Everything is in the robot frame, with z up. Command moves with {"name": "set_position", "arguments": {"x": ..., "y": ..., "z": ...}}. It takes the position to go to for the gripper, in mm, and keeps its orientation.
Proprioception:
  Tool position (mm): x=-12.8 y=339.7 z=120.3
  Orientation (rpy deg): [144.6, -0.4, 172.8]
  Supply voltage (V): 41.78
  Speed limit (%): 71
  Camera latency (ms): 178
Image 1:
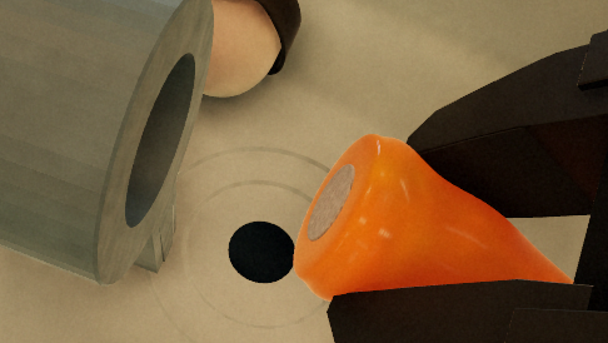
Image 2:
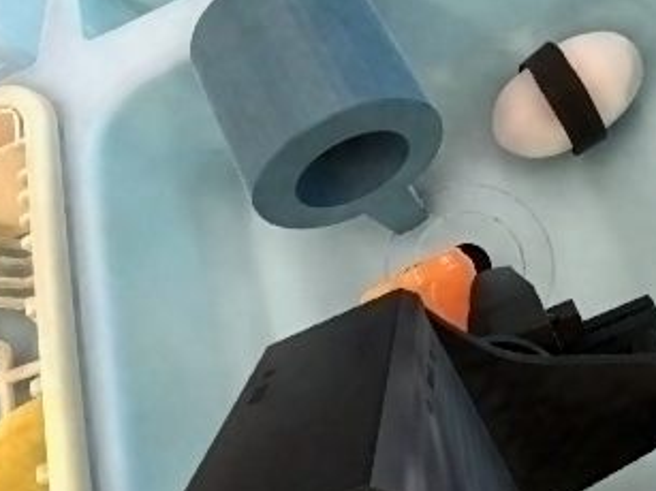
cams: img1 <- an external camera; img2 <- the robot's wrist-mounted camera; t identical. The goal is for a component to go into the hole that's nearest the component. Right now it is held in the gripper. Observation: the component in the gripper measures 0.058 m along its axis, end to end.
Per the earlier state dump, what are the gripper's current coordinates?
x=-12.8 y=339.7 z=120.3
